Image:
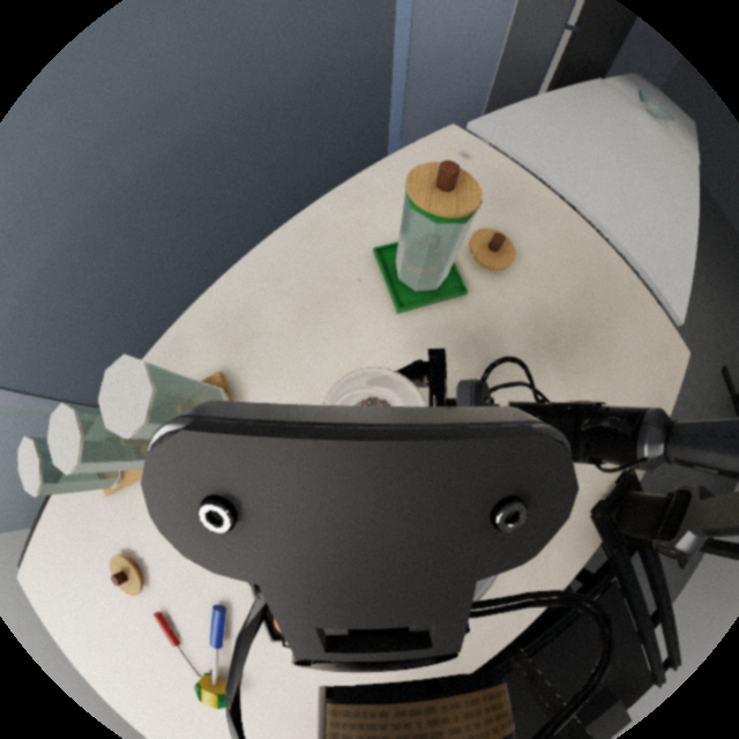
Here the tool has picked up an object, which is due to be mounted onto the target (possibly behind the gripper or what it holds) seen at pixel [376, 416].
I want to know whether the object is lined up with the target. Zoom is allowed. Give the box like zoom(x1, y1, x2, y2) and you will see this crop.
zoom(290, 350, 430, 490)
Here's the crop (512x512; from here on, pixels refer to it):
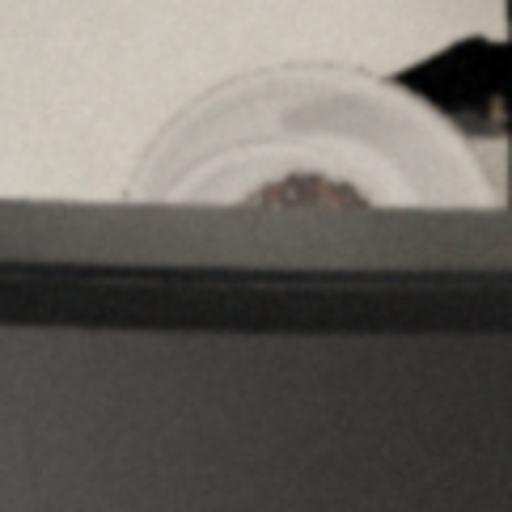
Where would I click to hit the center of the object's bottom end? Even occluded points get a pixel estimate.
[270, 269]
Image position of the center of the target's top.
[316, 244]
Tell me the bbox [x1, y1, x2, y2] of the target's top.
[204, 133, 428, 356]
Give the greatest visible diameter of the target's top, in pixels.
226
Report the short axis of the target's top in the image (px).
220
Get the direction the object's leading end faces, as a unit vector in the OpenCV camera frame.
[-0.06, 0.06, 1.00]
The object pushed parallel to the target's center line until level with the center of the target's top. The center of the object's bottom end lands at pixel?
[271, 270]
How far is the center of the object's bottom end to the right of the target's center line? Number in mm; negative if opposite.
-8
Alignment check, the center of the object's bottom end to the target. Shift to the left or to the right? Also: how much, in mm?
8 mm right
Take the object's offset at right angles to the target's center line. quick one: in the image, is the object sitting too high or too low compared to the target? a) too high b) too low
b
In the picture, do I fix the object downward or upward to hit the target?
Fix it upward in the picture.
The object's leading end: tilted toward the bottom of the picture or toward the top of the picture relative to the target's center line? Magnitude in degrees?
Hard to tell from this view: probably between 18.0° up and 49.0° down. I'd look again from closer, or from another side.
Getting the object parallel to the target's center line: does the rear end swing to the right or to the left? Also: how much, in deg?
Can't tell exactly from this view: probably between 34.0° left and 33.0° right. A closer look or another angle would help.
